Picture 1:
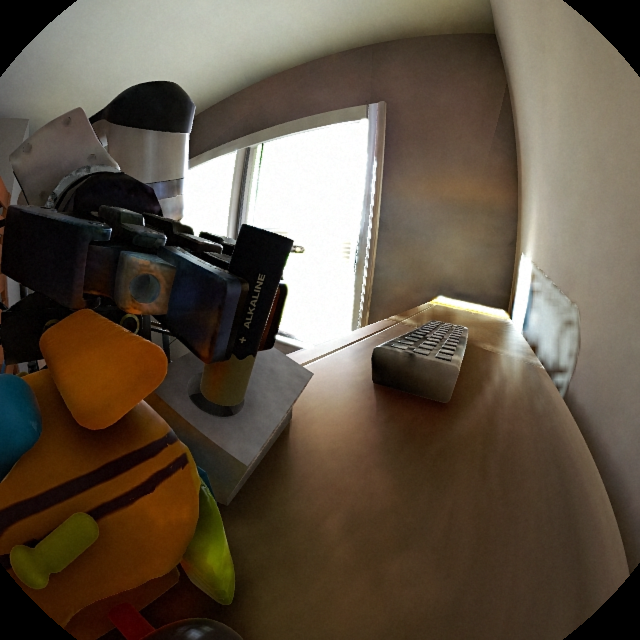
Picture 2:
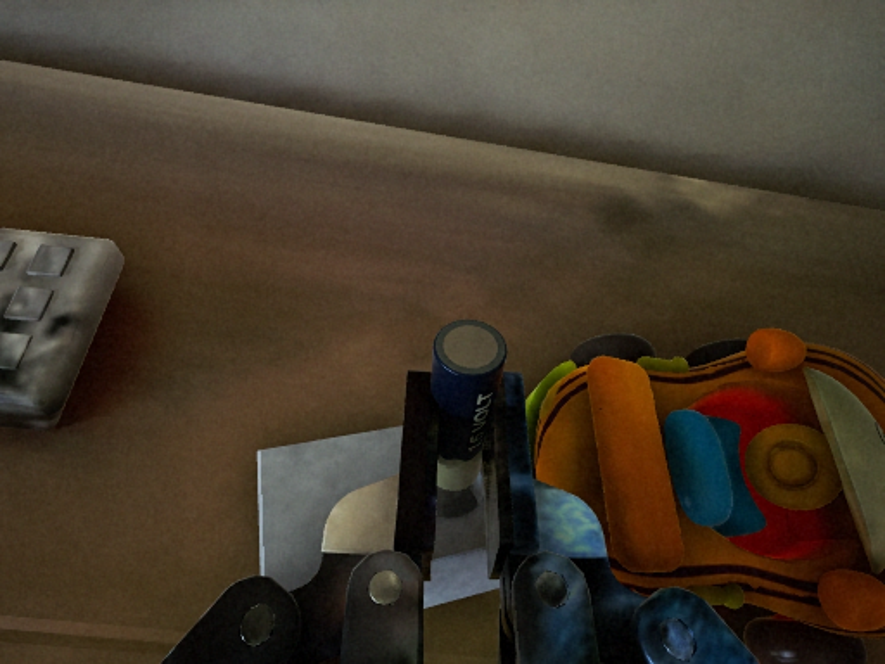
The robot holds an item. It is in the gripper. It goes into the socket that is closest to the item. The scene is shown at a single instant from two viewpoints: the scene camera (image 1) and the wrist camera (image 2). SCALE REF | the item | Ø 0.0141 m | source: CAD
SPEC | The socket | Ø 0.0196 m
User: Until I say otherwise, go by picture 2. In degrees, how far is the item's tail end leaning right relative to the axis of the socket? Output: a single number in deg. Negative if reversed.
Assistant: 0

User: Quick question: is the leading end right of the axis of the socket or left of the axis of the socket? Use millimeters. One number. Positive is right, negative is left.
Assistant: +0.8

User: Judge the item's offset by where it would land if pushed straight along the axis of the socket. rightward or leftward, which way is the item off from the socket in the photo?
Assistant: rightward

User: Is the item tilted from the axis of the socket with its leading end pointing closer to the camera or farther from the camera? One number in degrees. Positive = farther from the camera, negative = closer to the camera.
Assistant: +11

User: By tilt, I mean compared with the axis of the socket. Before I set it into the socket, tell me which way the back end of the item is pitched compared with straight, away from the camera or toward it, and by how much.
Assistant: Toward the camera by 11°

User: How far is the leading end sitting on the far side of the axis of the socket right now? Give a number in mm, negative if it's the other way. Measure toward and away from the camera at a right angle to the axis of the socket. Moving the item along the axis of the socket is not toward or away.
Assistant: +3.3

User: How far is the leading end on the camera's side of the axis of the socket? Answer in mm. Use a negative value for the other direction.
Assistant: -3.3
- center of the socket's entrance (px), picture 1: (216,393)
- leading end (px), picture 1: (221,395)
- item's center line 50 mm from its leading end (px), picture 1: (268,232)
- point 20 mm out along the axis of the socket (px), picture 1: (235,345)
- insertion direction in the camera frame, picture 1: [-0.47, 0.81, 0.35]
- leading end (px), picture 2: (452,467)
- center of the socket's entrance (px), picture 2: (447,483)
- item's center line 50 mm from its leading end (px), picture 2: (470,347)
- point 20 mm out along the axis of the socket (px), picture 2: (454,433)
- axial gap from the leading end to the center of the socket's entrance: 2.8 mm
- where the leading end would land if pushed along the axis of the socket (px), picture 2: (451,474)
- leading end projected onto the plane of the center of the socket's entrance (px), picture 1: (219,401)
